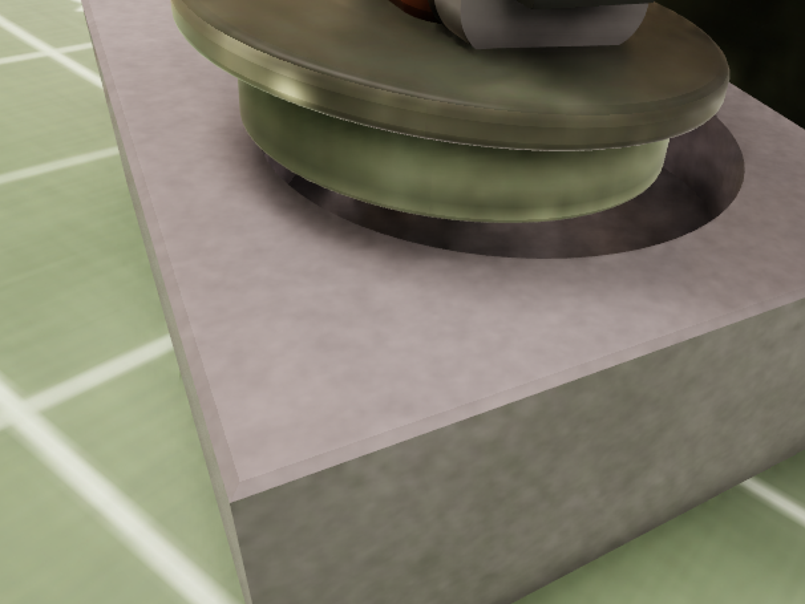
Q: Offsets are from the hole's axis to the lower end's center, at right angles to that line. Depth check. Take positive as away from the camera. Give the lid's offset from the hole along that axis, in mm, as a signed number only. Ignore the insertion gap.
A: -3.9
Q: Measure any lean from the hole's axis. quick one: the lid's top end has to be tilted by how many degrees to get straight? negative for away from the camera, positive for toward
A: +1.9°
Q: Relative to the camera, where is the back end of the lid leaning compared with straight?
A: Away from the camera
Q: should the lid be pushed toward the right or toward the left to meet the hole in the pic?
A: toward the right
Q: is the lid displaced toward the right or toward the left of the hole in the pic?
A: toward the left
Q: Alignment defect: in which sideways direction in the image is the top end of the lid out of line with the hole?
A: Right
